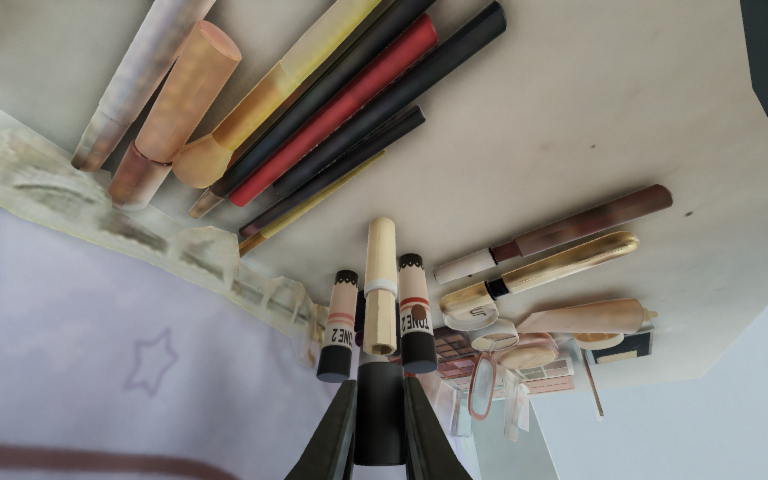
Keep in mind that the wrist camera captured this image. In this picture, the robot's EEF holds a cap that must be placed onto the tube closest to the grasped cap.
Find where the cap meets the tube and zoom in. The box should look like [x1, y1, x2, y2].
[270, 290, 460, 480]
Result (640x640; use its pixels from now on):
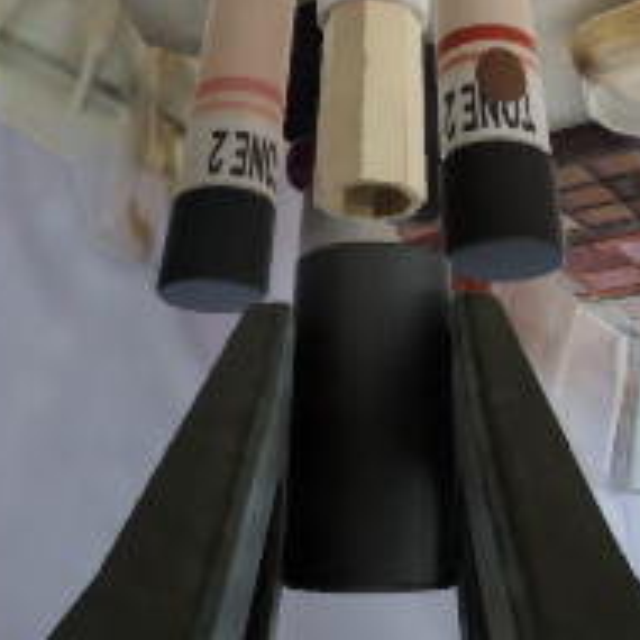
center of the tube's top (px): (369, 202)
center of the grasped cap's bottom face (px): (372, 257)
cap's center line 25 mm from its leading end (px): (371, 530)
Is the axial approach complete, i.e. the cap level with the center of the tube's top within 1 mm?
no
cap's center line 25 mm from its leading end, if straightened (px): (368, 529)
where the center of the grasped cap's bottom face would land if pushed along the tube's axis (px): (373, 202)
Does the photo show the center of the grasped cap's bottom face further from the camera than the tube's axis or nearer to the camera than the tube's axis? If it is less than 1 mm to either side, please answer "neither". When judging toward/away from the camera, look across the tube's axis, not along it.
neither
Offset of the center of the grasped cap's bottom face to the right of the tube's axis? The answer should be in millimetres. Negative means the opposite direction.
0.5
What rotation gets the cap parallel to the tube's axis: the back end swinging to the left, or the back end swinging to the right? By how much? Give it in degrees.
left, 1°
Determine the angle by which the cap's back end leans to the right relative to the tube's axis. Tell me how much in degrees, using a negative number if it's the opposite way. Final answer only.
1
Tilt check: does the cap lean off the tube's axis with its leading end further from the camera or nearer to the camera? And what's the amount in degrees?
nearer, 7°
